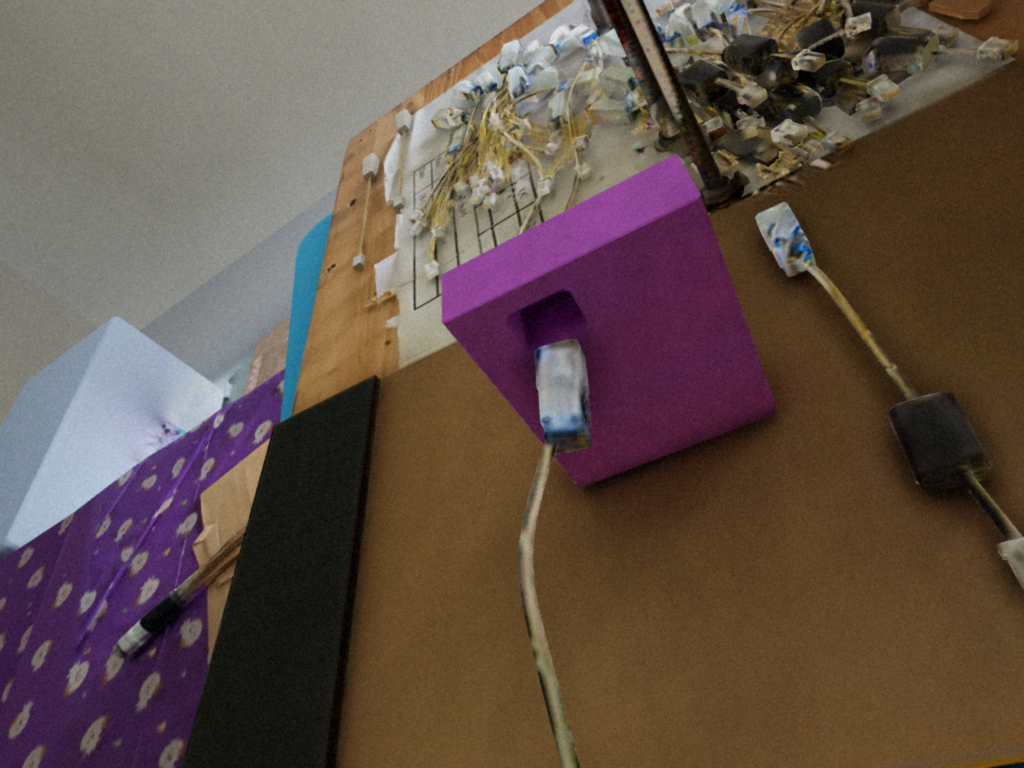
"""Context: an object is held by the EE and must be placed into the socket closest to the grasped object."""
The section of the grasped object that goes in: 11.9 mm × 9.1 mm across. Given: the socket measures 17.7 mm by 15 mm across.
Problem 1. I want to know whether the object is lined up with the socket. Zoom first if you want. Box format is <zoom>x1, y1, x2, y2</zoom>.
<zoom>390, 220, 660, 490</zoom>
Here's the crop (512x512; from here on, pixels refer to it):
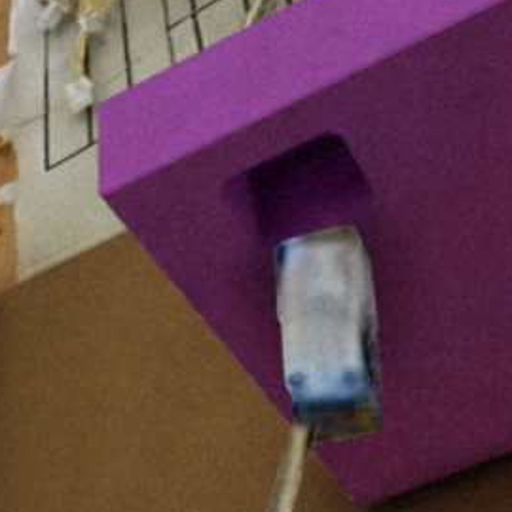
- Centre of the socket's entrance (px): (298, 194)
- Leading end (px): (321, 250)
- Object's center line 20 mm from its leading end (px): (336, 364)
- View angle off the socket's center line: 40 deg
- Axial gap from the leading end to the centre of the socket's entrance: 1 mm

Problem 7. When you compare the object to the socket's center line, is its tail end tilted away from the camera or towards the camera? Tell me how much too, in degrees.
3 deg away

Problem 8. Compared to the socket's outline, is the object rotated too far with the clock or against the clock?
with

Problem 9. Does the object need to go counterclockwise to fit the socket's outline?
Yes

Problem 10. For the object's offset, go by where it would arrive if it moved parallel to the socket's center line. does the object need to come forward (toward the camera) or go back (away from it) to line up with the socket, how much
forward, 10 mm

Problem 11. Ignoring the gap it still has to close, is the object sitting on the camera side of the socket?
No

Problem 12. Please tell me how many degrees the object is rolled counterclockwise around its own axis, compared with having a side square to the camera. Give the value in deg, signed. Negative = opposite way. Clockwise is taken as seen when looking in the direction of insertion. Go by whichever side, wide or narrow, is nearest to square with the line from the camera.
12

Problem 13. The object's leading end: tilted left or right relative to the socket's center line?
Right

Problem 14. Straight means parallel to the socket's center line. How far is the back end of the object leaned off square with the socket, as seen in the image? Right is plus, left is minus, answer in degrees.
-3°
